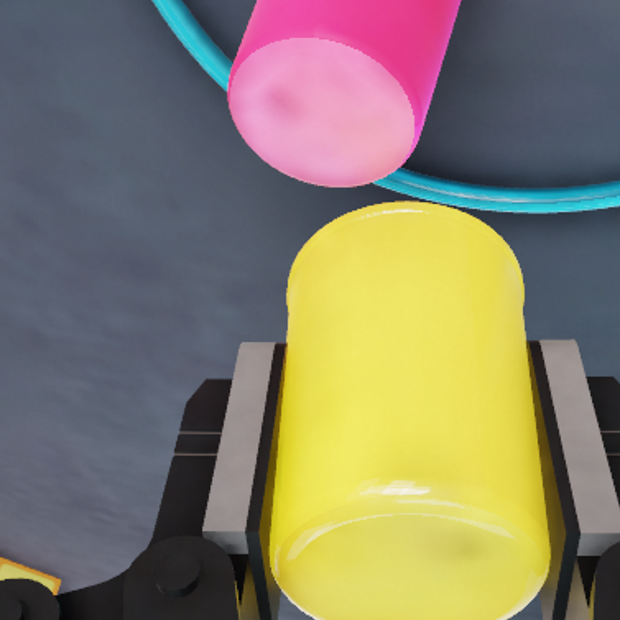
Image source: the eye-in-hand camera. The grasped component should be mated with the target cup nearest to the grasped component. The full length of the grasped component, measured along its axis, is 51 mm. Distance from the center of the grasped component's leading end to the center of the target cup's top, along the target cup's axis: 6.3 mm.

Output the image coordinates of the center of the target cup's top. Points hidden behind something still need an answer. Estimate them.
(320, 121)
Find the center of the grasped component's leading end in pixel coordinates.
(404, 295)
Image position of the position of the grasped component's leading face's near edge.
(432, 202)
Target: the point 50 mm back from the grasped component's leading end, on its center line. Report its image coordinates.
(408, 571)
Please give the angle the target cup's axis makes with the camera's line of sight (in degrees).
43°
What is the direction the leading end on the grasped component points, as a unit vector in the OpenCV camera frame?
[0.05, -0.71, 0.70]
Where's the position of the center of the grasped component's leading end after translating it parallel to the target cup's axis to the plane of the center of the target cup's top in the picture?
(411, 265)
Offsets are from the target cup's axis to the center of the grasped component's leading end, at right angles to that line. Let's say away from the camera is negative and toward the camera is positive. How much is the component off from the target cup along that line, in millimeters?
-25.0 mm
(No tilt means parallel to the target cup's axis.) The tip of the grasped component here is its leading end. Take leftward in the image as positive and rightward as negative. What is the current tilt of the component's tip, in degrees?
8°
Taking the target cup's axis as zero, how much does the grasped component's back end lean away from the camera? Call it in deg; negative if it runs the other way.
-11
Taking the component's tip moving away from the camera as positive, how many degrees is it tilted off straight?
11°
